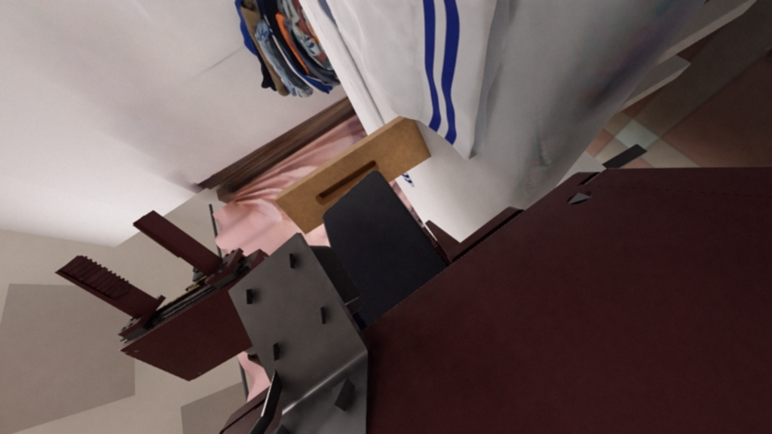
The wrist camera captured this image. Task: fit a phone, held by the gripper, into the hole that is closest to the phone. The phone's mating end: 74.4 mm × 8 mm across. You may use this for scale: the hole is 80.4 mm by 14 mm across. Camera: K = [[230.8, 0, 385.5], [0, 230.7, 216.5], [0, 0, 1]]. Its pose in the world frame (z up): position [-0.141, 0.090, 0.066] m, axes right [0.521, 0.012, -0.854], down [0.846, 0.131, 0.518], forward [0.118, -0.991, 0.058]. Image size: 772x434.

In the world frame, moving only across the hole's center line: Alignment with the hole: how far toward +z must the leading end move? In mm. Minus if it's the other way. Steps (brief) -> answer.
Move to the right ≈ -0.1 mm, along [0.36, -0.15, -0.92]
Move further from the camera ≈ 0.3 mm, along [0.85, -0.34, 0.39]
z: -0.1 × -0.92 + 0.3 × 0.39 = 0.2 mm
So: +0.2

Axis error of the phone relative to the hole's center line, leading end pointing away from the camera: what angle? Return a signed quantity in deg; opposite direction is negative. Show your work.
Leading end at [349, 193]
50 mm back along its center line: [364, 224]
If it were straight, that would be at [353, 214]
The difference has a component of 13.0 px further from the camera
At about 1.08 px/mm, that's 13.0 / 1.08 = 12.0 mm
Its rear end leans asin(12.0 / 50) = 14° that way, so its leading end points nearer to the camera
So: -14

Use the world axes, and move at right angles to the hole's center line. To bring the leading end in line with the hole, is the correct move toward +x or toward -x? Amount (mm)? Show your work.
Move to the right ≈ -0.1 mm, along [0.36, -0.15, -0.92]
Move further from the camera ≈ 0.3 mm, along [0.85, -0.34, 0.39]
x: -0.1 × 0.36 + 0.3 × 0.85 = 0.2 mm
So: +x, 0.2 mm

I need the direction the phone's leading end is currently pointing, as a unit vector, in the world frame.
[-0.62, -0.78, 0.05]

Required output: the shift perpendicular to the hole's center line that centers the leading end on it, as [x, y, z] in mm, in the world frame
[0.2, -0.1, 0.2]

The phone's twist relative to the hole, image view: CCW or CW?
CCW

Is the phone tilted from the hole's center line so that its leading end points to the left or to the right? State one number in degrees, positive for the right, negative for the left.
-9

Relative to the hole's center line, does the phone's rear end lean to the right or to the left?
Right
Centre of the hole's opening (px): [347, 183]

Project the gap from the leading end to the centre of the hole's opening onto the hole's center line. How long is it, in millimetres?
Can't tell exactly at this size: about 15 to 43 mm. A closer look would help.
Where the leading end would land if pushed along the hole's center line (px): [347, 183]
